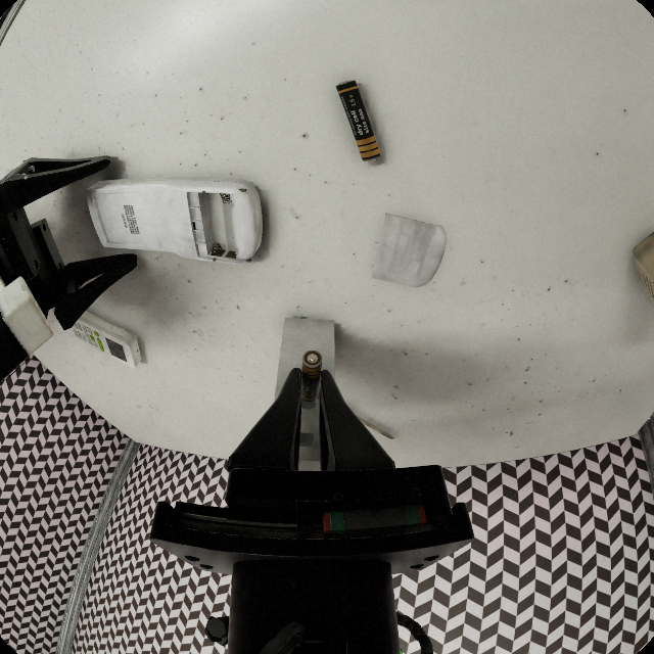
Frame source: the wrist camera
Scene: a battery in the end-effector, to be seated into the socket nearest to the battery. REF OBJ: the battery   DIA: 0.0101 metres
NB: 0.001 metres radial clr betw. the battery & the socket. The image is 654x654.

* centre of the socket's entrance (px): [307, 400]
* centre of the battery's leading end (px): [309, 395]
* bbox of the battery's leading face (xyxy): [301, 388, 317, 402]
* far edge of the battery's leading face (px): [309, 388]
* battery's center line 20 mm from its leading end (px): [310, 379]
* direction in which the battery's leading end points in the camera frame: [-0.09, 0.62, 0.78]
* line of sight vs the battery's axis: 26 degrees
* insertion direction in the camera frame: [-0.07, 0.69, 0.72]
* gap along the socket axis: 2.0 mm
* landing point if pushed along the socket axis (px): [309, 397]
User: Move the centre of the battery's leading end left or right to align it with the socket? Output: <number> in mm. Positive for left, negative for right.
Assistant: 0.9
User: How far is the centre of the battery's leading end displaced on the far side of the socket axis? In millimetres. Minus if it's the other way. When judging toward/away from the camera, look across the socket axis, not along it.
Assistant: 2.7
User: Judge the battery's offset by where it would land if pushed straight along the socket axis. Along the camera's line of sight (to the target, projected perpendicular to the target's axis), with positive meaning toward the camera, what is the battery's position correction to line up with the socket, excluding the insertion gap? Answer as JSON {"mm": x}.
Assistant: {"mm": 2.7}
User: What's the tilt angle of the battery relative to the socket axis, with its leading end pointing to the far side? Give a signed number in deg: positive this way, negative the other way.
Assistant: 5
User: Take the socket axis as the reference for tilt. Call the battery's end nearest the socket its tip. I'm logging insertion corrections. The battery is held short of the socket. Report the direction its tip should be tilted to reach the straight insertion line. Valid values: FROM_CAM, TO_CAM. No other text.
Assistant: TO_CAM
